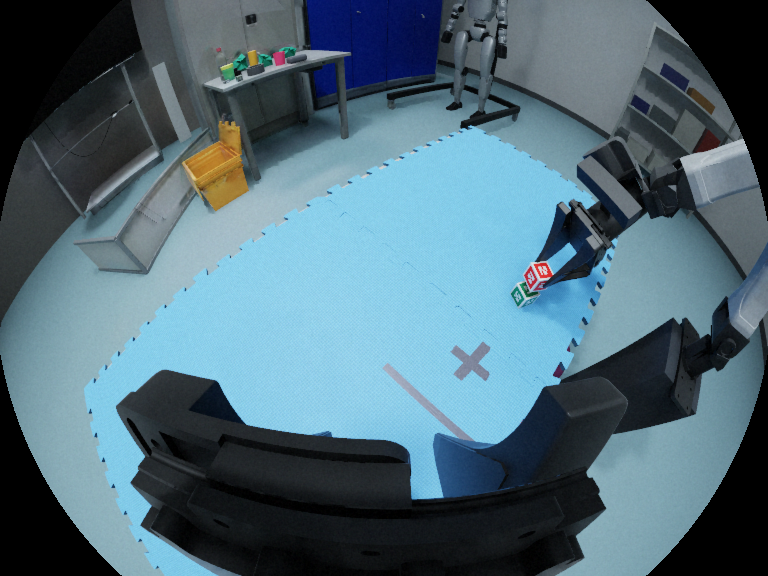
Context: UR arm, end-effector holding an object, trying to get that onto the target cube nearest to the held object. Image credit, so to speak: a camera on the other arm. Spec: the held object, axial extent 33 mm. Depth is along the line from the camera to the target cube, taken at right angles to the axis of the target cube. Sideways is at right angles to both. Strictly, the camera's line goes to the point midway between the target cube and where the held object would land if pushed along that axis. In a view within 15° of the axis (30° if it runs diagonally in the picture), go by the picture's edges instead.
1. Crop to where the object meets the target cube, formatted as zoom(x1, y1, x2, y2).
zoom(460, 220, 560, 320)
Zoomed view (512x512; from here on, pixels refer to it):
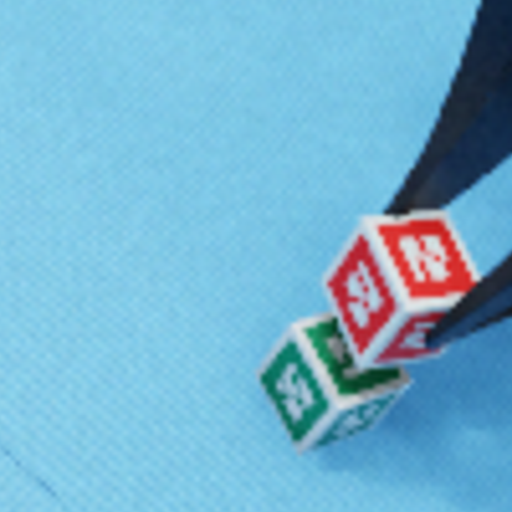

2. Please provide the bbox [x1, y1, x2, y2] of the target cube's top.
[290, 298, 413, 410]

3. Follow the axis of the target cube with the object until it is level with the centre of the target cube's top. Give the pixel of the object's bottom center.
(356, 348)

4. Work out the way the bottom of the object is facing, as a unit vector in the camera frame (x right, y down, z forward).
[0.00, 0.52, 0.85]

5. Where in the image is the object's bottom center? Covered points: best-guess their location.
(380, 318)

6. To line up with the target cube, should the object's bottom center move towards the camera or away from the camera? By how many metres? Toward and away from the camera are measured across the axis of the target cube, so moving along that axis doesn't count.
Hard to tell from this view: probably between 0.0080 m towards and 0.0020 m away. I'd look again from closer, or from another side.

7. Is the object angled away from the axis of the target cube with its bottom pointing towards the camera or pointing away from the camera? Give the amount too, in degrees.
0 degrees

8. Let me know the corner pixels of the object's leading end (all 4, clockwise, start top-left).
(319, 280), (399, 270), (440, 357), (359, 370)

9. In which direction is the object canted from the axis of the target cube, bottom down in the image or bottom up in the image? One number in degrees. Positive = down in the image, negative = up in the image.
1

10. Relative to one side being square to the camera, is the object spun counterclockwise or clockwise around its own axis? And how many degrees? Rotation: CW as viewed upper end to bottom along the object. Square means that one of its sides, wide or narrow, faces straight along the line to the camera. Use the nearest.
clockwise, 33 degrees

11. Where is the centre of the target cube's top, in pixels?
(352, 352)
